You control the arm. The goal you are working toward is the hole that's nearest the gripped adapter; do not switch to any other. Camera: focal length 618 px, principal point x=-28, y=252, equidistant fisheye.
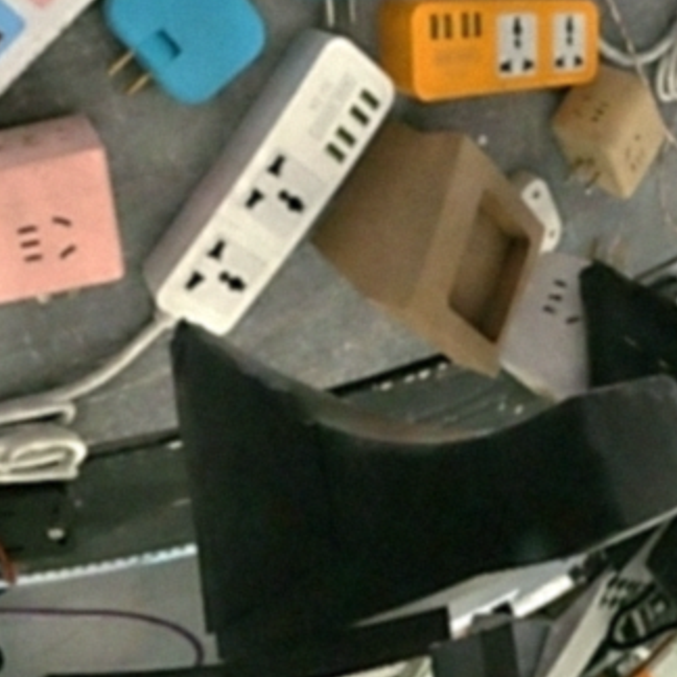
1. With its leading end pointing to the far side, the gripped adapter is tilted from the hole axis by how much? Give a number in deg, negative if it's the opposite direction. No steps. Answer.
+2
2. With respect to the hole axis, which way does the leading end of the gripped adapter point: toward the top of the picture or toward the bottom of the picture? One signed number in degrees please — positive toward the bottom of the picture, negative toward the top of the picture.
-4
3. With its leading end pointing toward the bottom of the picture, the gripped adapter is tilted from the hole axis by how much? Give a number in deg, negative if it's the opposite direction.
-4
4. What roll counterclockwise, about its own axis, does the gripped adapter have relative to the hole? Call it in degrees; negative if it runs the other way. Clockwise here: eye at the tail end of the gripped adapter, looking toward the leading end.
+1
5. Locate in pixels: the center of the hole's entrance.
x=492, y=269
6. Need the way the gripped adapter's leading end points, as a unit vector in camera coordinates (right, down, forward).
[-0.11, -0.19, 0.97]
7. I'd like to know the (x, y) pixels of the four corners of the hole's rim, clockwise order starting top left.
x=483, y=184, x=532, y=239, x=496, y=347, x=443, y=304
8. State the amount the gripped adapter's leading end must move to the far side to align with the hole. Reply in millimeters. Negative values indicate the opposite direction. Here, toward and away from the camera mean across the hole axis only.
-15.9
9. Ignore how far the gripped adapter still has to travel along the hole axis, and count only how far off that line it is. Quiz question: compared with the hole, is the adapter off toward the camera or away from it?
Away from it
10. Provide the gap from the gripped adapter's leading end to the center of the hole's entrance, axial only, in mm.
24.2 mm
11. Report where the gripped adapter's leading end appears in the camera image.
x=535, y=321
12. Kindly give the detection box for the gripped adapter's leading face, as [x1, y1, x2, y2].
[494, 250, 569, 385]
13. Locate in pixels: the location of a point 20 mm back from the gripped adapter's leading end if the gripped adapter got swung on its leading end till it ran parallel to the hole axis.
x=566, y=329
